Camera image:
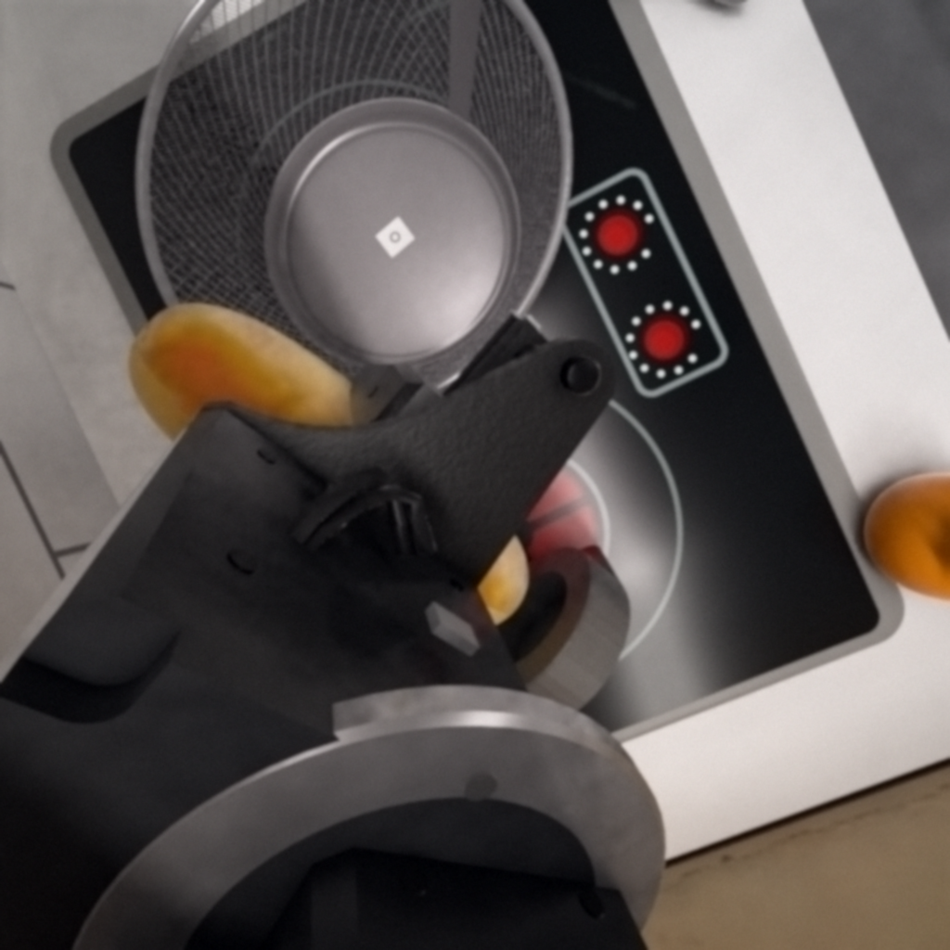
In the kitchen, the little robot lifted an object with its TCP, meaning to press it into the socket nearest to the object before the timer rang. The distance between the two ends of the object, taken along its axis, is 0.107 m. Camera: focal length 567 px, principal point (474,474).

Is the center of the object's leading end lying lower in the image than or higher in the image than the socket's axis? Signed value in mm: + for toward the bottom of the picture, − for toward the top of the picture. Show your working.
Leading end at (511,602), socket at (527,616)
Gap along the axis ≈ 6.1 mm
Pushed straight in, it lands at (528,615)
Its miss has a component of 1.4 px toward the top of the picture
Scale that way ≈ 3.75 px/mm
Offset = 1.4 / 3.75 = 0.4 mm
Answer: -0.4
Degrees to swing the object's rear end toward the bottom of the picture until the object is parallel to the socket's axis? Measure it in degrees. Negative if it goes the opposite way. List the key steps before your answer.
Leading end at (511,602)
50 mm back along its center line: (362,489)
If it were straight, that would be at (362,488)
The difference has a component of 0.2 px toward the bottom of the picture
At about 4.18 px/mm, that's 0.2 / 4.18 = 0.0 mm
Its rear end leans asin(0.0 / 50) = 0° that way
Answer: 0
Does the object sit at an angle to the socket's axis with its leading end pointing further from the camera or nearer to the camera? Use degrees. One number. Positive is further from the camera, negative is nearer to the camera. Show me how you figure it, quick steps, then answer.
Leading end at (511,602)
50 mm back along its center line: (362,489)
If it were straight, that would be at (362,488)
The difference has a component of 0.3 px nearer to the camera
At about 0.57 px/mm, that's 0.3 / 0.57 = 0.5 mm
Its rear end leans asin(0.5 / 50) = 1° that way, so its leading end points further from the camera
Answer: 1
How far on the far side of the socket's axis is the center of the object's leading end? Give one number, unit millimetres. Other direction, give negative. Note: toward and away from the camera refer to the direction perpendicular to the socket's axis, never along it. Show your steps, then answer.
Leading end at (511,602), socket at (527,616)
Gap along the axis ≈ 6.1 mm
Pushed straight in, it lands at (528,615)
Its miss has a component of 0.3 px nearer to the camera
Scale that way ≈ 1.81 px/mm
Offset = 0.3 / 1.81 = 0.2 mm
Answer: -0.2
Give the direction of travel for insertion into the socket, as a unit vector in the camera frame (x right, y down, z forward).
[0.74, 0.61, 0.27]
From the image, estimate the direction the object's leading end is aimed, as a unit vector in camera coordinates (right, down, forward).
[0.74, 0.61, 0.28]
